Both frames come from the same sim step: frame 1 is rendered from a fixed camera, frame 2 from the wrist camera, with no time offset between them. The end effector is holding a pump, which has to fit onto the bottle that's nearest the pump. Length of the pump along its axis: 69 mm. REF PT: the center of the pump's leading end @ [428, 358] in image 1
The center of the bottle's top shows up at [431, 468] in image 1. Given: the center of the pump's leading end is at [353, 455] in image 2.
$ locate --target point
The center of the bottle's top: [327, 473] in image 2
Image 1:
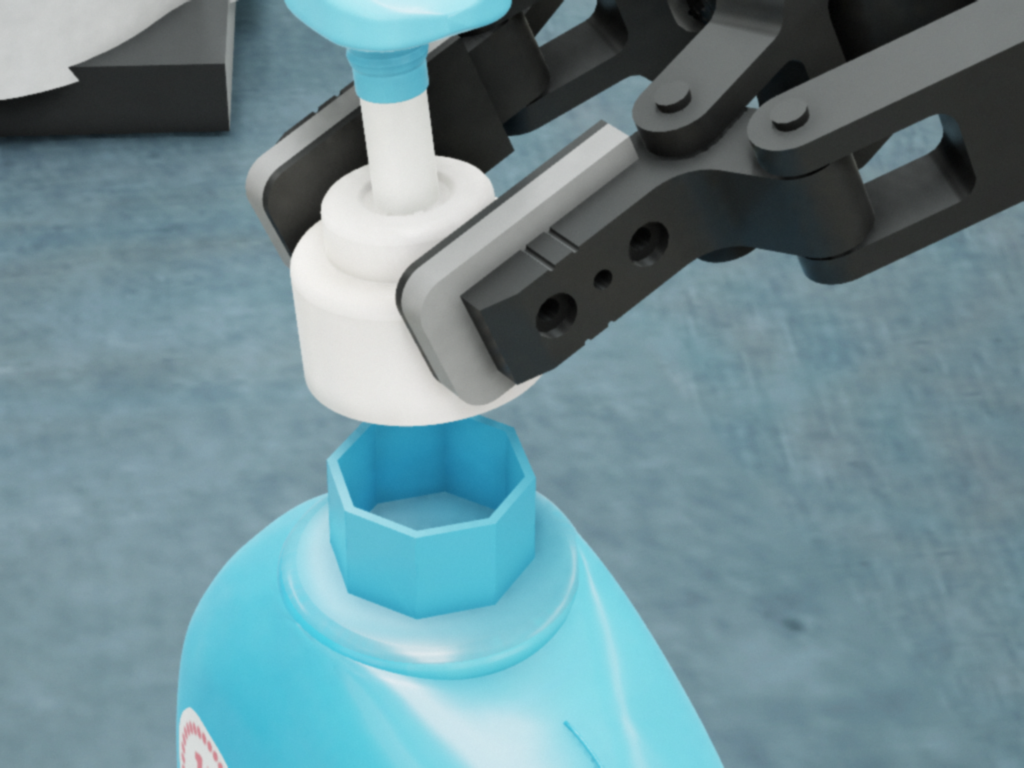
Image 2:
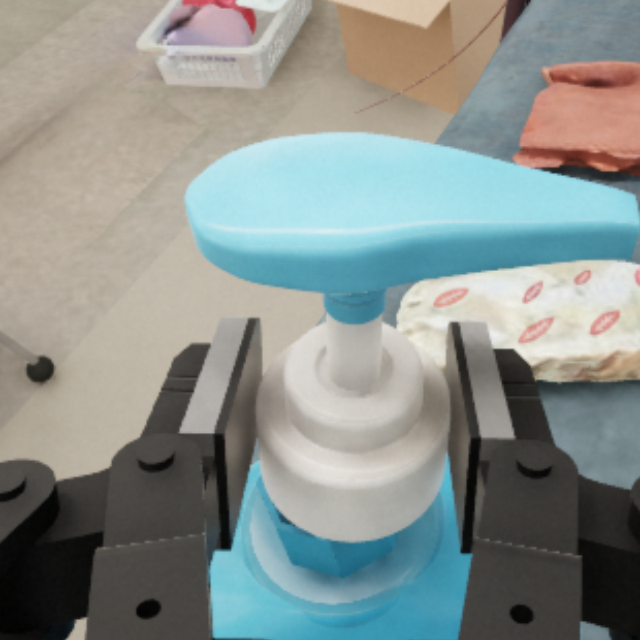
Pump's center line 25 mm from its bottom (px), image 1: [407, 204]
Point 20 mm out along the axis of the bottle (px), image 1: [429, 358]
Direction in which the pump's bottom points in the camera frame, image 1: [0.10, 0.84, 0.53]
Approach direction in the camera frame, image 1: [0.00, 0.78, 0.63]
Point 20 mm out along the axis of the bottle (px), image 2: [309, 417]
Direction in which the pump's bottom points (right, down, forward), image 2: [-0.03, 0.75, 0.66]
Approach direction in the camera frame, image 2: [0.13, 0.73, 0.67]
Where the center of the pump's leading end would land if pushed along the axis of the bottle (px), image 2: [363, 490]
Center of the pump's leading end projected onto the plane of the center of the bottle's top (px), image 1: [429, 429]
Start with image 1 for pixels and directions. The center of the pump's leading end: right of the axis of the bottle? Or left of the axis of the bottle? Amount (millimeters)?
0.1 mm left
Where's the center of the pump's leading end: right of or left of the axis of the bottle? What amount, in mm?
0.1 mm left
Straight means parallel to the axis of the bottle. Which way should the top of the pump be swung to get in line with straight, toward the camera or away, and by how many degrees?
Toward the camera, 7.0°
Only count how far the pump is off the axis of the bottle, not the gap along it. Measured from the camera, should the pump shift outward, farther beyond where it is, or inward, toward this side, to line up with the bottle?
Inward
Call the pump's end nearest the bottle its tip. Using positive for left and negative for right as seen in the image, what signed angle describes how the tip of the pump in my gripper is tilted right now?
-5.5°
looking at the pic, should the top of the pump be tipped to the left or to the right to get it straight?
right
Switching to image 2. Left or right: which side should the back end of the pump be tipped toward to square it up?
Left
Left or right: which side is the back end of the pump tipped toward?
Right
